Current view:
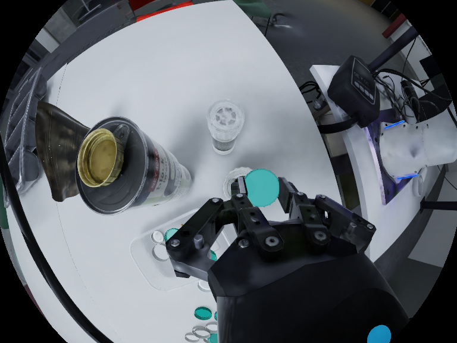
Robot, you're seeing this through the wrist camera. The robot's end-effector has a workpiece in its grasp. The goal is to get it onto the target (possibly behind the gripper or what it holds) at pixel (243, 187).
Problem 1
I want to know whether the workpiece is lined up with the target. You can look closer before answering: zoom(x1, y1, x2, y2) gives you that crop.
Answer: zoom(170, 130, 300, 260)
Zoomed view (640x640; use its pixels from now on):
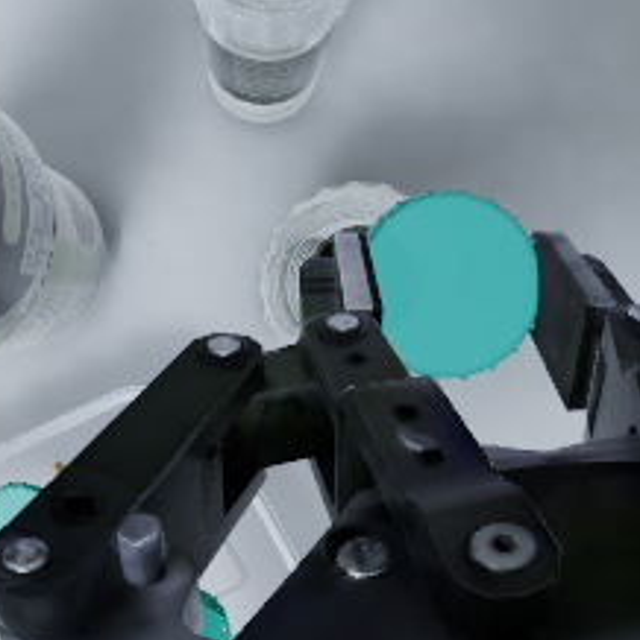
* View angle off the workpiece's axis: 10°
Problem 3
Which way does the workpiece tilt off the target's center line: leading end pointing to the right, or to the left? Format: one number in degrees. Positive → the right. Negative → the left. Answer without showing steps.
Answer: 4
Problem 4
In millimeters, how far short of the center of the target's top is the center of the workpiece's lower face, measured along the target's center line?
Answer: Unclear from nearly end-on: about 6 to 25 mm. A look from the side would help.
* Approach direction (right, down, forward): [-0.05, 0.11, 0.99]
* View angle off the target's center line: 8°
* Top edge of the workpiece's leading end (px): (442, 191)
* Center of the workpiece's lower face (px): (443, 284)
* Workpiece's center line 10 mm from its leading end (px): (451, 285)
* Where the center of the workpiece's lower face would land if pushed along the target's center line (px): (432, 285)
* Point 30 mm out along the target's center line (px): (385, 281)
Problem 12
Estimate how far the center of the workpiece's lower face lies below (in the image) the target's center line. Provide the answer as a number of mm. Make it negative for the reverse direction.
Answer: 0.6
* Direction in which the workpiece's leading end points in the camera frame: [0.02, 0.09, 1.00]
